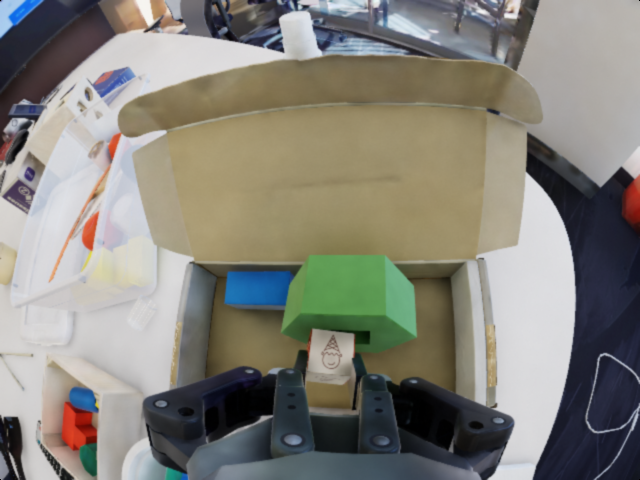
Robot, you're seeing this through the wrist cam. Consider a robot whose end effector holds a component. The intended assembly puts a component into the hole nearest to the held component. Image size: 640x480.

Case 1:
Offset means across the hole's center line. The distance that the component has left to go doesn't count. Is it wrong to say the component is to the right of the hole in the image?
Yes

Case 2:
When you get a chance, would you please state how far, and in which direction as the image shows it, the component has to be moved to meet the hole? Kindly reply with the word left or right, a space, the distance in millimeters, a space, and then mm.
right 11.3 mm

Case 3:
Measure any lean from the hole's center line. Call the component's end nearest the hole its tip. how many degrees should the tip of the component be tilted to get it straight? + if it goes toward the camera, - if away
+4.1°

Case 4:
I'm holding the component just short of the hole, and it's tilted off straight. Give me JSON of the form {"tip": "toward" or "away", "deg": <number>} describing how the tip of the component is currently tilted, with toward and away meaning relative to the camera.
{"tip": "away", "deg": 4.1}

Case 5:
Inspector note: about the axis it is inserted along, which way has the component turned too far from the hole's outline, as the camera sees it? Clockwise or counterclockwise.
clockwise

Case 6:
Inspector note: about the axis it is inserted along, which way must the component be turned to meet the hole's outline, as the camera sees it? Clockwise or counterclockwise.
counterclockwise

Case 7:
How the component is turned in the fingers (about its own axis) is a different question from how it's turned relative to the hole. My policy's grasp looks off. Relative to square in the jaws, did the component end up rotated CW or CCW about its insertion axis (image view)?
CW

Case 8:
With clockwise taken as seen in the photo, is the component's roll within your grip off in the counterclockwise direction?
No

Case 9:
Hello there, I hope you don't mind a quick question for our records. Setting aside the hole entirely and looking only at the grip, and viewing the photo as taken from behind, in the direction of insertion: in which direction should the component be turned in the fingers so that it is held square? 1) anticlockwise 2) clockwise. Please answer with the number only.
1
